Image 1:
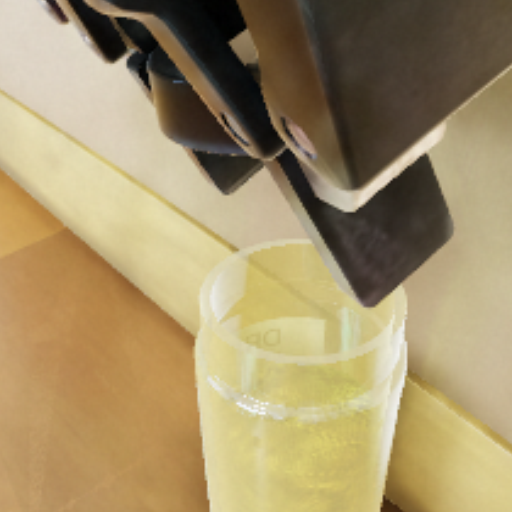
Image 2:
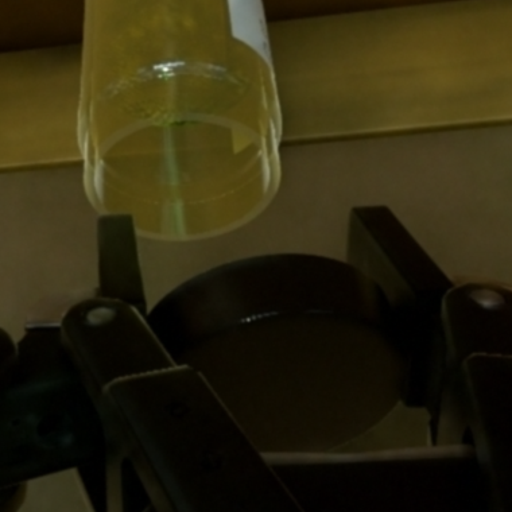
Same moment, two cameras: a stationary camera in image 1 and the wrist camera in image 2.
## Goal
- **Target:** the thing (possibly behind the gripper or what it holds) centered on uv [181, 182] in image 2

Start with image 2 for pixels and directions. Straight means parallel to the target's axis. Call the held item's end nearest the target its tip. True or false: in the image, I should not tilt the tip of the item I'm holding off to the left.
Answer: True
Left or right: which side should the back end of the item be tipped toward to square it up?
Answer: Left
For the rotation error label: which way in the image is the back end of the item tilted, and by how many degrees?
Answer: Right, 6°
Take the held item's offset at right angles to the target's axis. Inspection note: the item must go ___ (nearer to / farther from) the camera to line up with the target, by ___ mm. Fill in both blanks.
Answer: Nearer to, 4.4 mm
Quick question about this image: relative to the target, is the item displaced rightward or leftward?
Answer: It's displaced rightward.
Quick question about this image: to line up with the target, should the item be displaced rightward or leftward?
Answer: It should be displaced leftward.
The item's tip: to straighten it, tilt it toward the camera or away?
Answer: Toward, by 6°.
